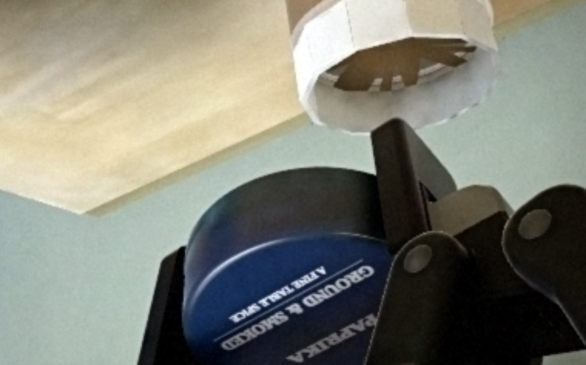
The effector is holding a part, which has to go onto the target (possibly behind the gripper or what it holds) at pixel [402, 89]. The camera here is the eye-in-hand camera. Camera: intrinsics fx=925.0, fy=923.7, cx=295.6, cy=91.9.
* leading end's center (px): [316, 263]
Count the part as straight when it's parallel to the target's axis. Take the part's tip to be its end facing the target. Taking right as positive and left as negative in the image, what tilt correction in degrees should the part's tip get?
-2°
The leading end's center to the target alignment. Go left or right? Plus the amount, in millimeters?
right, 24.1 mm
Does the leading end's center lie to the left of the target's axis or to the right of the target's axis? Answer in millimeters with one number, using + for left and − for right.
24.1
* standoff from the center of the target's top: 38.7 mm
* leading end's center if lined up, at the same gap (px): [436, 253]
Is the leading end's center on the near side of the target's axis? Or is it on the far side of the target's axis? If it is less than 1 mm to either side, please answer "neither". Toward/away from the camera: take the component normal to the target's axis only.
near side
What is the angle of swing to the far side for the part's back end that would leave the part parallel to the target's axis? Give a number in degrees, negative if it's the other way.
24
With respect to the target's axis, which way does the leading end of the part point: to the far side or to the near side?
far side
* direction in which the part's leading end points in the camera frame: [-0.03, -0.60, 0.80]
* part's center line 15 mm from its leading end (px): [319, 324]
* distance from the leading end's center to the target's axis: 24.8 mm
